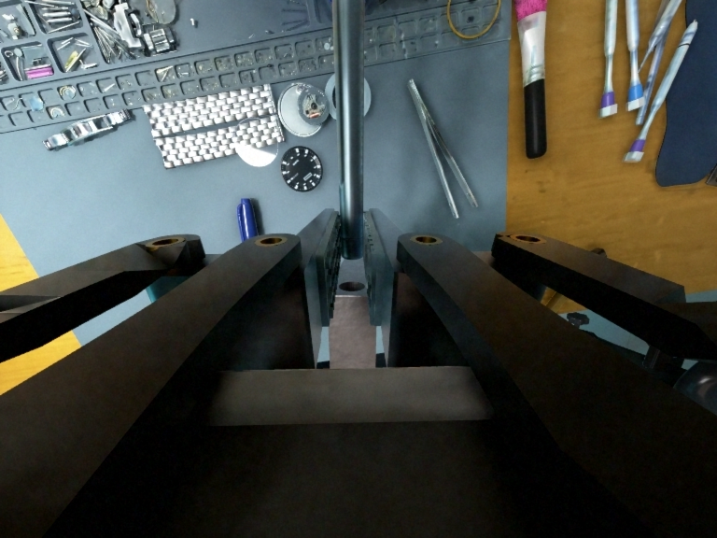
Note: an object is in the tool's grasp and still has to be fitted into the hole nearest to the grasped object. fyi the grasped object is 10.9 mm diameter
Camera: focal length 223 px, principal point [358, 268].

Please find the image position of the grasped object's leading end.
[352, 256]
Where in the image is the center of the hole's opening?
[351, 286]
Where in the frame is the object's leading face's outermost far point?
[352, 252]
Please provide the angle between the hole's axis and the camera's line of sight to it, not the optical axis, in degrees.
68.3
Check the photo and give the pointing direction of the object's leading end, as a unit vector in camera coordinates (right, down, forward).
[0.00, 0.91, 0.41]
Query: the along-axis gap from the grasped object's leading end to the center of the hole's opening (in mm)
16.3
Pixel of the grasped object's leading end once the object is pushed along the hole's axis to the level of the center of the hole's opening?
[352, 286]
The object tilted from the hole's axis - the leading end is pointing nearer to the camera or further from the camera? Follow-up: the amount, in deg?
7.1 degrees further
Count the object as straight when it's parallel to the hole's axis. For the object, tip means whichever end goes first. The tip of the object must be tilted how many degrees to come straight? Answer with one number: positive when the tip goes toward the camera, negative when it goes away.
+7.1°
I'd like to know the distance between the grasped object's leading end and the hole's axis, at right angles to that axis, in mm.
0.4
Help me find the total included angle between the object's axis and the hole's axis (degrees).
7.1
